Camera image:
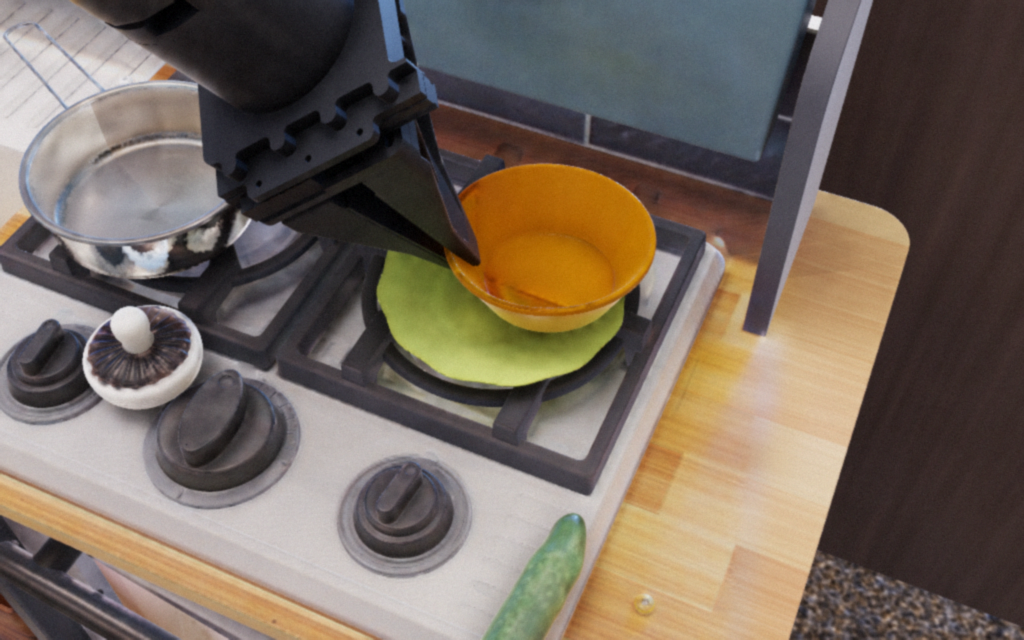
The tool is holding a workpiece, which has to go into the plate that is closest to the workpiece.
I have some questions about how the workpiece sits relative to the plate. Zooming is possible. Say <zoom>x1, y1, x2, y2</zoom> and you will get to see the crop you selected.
<zoom>320, 120, 770, 570</zoom>
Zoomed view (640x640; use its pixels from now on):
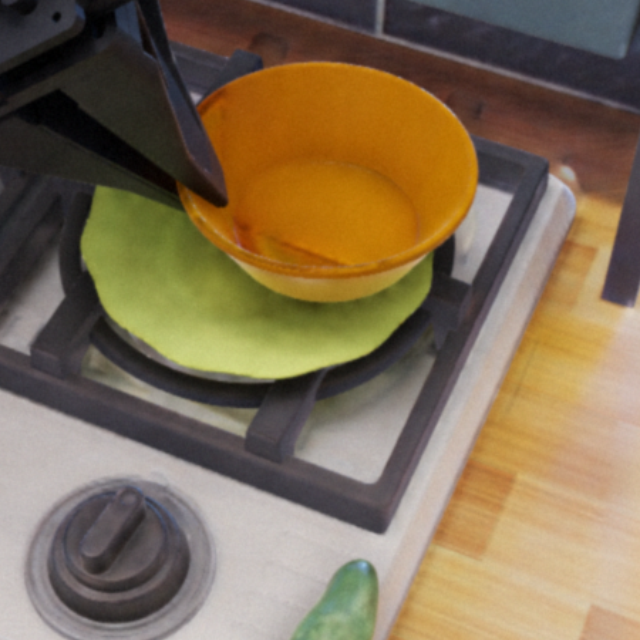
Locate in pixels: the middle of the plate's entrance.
(267, 228)
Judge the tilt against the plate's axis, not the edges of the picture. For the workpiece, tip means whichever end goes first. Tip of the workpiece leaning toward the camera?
Yes
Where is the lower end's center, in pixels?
(325, 232)
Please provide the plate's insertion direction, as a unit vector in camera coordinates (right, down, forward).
[0.01, 0.63, 0.78]
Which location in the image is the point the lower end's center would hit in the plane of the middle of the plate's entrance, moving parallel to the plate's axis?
(325, 244)
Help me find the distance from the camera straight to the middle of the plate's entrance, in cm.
44.7 cm
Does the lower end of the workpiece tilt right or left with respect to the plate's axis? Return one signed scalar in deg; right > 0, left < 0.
1
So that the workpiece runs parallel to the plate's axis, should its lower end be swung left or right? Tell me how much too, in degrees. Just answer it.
left, 1°
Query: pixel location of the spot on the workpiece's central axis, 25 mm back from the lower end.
(325, 164)
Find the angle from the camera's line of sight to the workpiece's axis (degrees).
45°
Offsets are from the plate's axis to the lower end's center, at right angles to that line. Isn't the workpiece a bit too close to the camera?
Yes
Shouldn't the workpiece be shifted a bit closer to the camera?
No
